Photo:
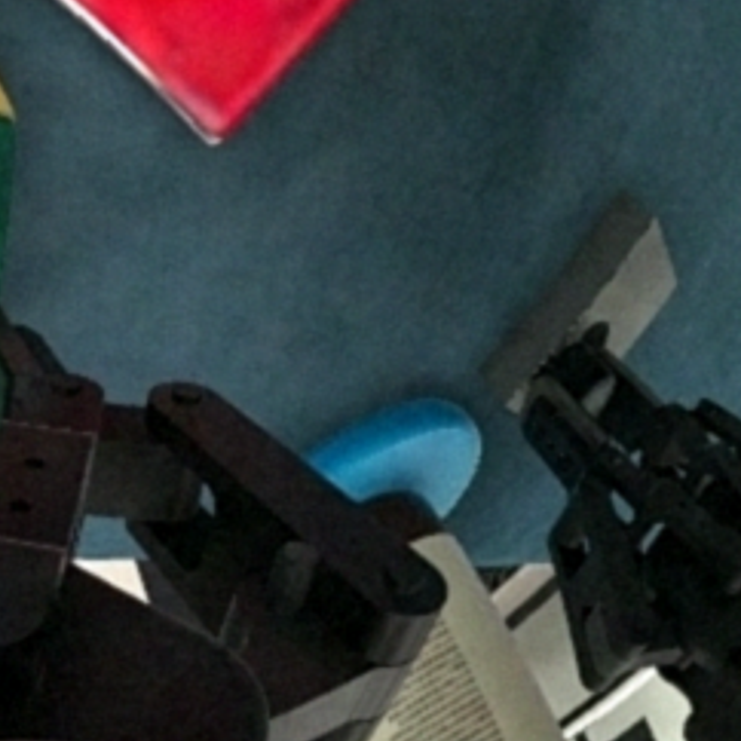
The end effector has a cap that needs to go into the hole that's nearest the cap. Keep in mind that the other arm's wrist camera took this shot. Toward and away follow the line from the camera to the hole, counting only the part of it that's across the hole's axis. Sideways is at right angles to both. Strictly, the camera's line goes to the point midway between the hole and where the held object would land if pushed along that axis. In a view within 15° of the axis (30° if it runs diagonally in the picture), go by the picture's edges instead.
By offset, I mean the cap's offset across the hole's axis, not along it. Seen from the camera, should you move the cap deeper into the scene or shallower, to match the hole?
Deeper
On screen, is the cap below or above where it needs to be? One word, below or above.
below
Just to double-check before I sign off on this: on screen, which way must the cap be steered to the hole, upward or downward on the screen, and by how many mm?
Upward, 11.1 mm
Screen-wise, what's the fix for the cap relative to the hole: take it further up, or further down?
Take it further up on the screen.
